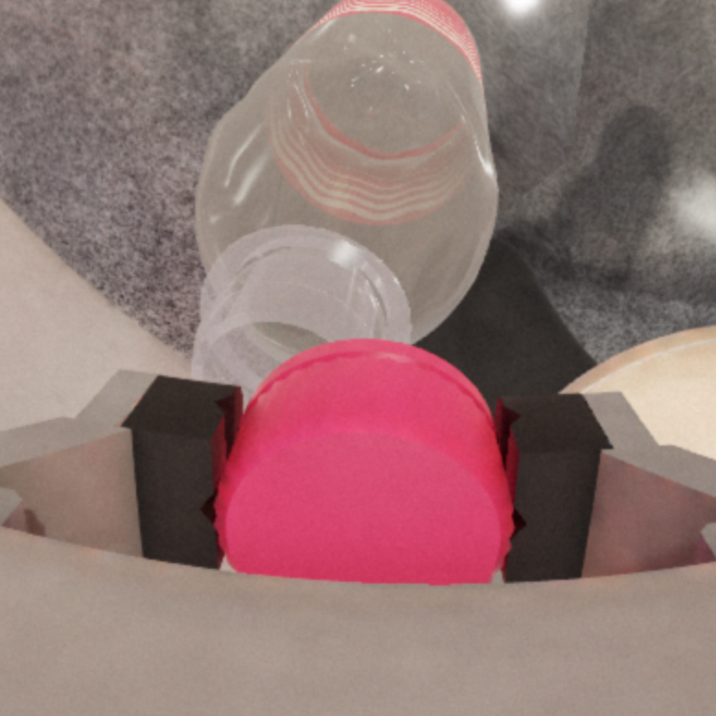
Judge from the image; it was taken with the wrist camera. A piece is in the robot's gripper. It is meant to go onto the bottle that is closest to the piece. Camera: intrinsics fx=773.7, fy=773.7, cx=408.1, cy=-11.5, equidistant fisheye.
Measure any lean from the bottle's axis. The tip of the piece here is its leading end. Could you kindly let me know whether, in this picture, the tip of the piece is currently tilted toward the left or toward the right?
The tip is tilted toward the left.
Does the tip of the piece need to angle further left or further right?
Further right
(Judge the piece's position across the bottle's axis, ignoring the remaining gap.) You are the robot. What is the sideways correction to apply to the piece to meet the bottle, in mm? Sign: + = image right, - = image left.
-13 mm
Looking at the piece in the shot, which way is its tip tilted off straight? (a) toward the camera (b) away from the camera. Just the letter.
b
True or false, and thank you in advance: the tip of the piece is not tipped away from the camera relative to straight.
False
